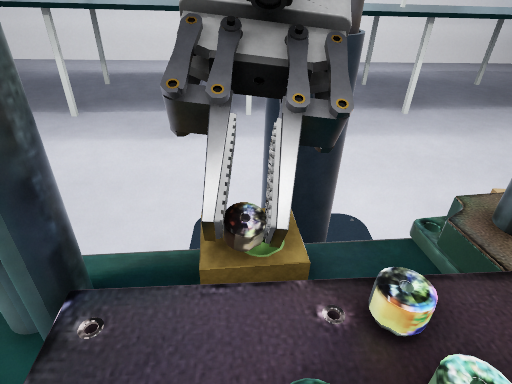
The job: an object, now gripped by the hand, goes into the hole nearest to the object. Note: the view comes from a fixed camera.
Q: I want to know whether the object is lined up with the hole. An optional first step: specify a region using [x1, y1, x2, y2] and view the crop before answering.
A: [150, 180, 310, 340]
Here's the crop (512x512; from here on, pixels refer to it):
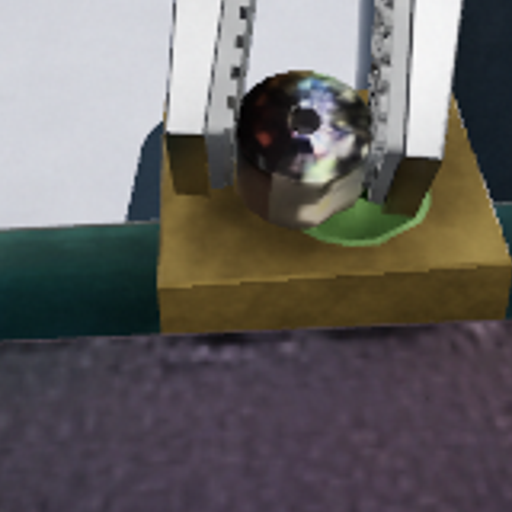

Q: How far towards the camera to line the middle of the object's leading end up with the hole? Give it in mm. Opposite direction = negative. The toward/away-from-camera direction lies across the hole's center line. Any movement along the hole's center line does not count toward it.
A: -4.5

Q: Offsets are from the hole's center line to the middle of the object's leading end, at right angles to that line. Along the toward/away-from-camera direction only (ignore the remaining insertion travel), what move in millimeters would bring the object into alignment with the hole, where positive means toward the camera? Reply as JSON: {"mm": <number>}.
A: {"mm": -4.5}

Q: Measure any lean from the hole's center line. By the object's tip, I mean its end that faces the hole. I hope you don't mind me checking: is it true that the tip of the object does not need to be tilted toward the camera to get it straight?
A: No

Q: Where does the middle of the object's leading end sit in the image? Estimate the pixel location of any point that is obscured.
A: (296, 189)

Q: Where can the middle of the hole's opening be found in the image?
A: (353, 191)

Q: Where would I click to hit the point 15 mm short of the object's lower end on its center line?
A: (304, 127)

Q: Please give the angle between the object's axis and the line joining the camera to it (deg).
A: 33°

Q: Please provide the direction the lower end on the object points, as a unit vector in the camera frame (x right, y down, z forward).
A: [-0.10, 0.66, 0.74]

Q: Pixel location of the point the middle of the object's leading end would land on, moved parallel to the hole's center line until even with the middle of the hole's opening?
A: (296, 210)

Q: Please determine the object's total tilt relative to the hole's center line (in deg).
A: 16°
